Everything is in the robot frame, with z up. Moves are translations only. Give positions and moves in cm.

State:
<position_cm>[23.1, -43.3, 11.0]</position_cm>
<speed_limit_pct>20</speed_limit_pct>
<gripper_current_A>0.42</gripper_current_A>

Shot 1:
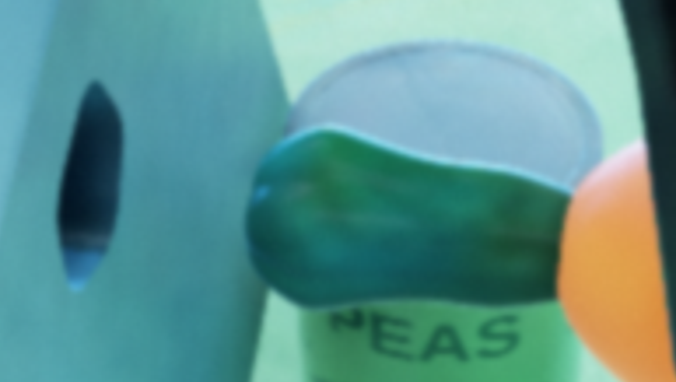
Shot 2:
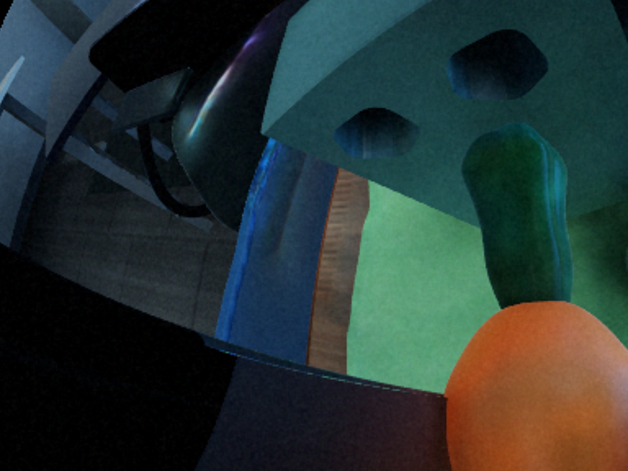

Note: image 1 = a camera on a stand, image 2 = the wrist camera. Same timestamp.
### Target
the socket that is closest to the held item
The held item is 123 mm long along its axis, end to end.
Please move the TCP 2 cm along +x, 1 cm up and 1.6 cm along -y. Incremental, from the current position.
[2.0, -1.6, 1.0]
